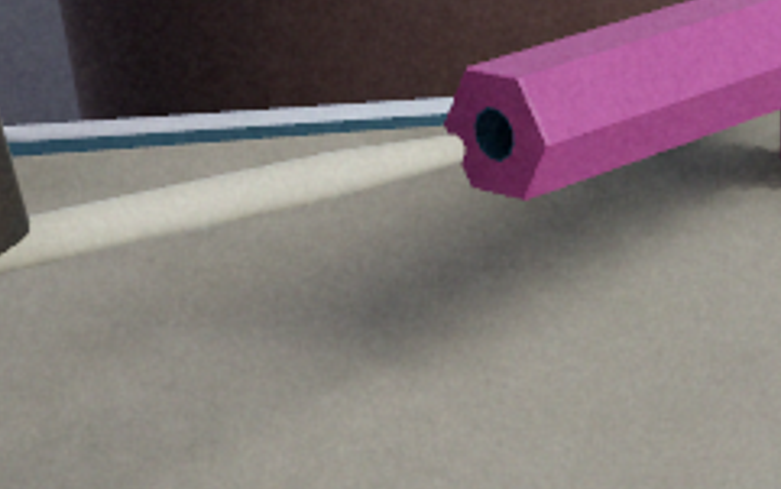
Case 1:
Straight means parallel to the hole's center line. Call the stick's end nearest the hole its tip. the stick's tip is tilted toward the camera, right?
no
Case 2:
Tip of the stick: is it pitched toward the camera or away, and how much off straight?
Away, 2.4°
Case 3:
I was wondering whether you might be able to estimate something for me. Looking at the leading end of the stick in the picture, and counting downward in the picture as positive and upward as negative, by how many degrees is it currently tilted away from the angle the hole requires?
+4.3°
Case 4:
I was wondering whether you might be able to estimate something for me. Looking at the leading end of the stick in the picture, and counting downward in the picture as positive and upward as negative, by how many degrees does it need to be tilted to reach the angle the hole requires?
-4.3°
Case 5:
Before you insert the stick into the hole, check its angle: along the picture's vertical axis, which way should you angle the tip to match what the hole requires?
Up
